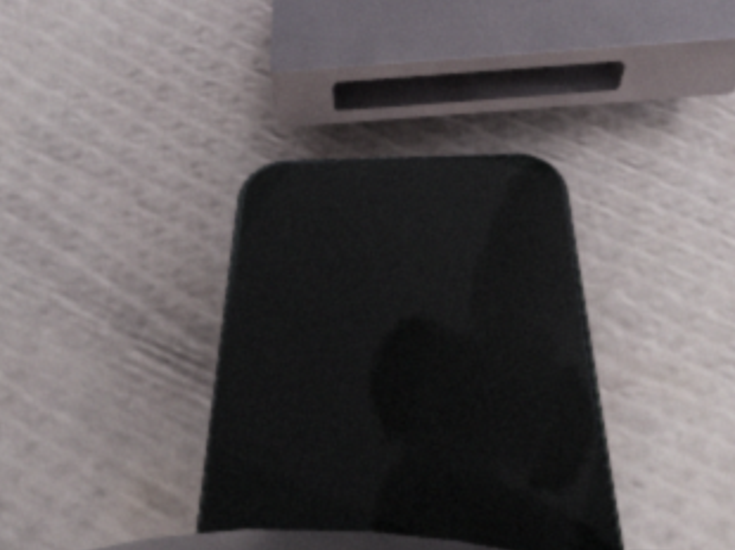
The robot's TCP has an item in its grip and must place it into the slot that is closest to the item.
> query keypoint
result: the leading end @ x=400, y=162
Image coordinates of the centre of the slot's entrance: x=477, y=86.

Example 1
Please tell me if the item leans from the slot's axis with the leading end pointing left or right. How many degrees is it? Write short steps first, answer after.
Leading end at x=400, y=162
50 mm back along its center line: x=403, y=368
If it were straight, that would be at x=421, y=355
The difference has a component of 22.0 px left
At about 5.0 px/mm, that's 22.0 / 5.0 = 4.4 mm
Its back end leans asin(4.4 / 50) = 5° that way, so its leading end points right
Answer: right, 5°

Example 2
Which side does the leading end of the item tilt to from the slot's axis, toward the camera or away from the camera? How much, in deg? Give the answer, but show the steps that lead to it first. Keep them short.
If it were straight, the item would be seen about 50° from end-on
It's seen about 57° from end-on
Its back end leans 57 - 50 = 7° away from the camera, so its leading end points toward the camera
Answer: toward, 7°

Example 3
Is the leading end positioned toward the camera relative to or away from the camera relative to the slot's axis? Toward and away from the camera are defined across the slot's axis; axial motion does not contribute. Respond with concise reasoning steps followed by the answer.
Leading end at x=400, y=162, slot at x=477, y=86
Gap along the axis ≈ 30.5 mm
Pushed straight in, it lands at x=391, y=74
Its miss has a component of 26.3 px toward the camera
Scale that way ≈ 2.69 px/mm
Offset = 26.3 / 2.69 = 9.8 mm
Answer: toward

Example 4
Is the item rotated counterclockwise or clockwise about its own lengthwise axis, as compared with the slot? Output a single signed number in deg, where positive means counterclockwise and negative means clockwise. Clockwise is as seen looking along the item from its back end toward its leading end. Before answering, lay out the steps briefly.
Across its leading end, its midline runs from x=265, y=165 to x=538, y=158
Matched to the slot, that would run from x=265, y=164 to x=537, y=159
So it's rolled about 1° counterclockwise
Answer: 1
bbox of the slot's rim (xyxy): [331, 60, 626, 111]
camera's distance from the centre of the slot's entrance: 21.2 cm
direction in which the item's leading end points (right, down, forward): [0.01, -0.84, 0.55]
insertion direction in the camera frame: [-0.06, -0.76, 0.65]
